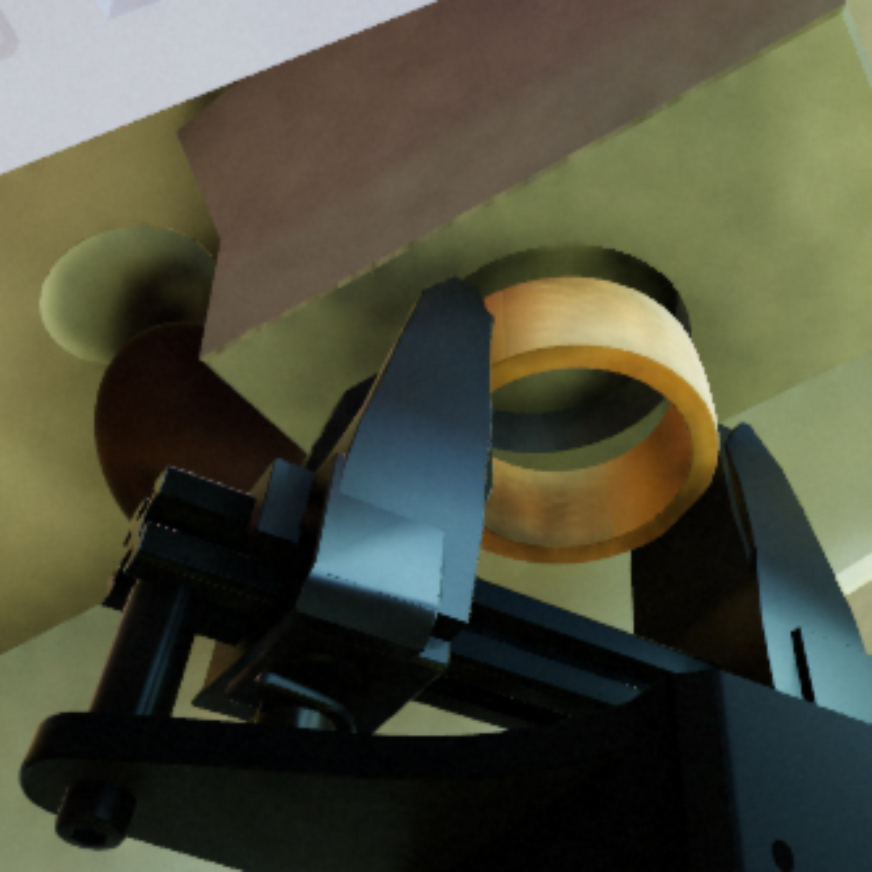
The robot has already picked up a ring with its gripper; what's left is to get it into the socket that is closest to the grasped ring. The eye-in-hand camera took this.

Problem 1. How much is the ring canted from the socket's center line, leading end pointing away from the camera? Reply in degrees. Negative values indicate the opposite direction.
4
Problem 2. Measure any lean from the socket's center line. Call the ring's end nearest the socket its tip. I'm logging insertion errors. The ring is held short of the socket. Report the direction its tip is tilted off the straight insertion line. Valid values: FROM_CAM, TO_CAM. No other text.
FROM_CAM
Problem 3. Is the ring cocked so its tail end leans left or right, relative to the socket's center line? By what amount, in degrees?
4° left
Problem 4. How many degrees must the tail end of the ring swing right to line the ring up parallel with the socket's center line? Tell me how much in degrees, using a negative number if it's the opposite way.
4
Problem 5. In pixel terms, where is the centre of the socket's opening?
[555, 357]
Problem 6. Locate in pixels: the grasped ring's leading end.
[562, 389]
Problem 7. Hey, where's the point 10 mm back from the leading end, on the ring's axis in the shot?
[567, 438]
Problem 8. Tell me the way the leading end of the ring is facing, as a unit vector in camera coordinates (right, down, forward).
[-0.08, -0.55, 0.83]
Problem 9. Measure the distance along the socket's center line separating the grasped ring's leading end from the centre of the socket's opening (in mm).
7.5
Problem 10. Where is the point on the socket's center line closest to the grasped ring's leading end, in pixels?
[562, 391]
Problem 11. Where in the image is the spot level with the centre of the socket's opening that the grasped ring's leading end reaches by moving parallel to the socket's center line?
[554, 354]
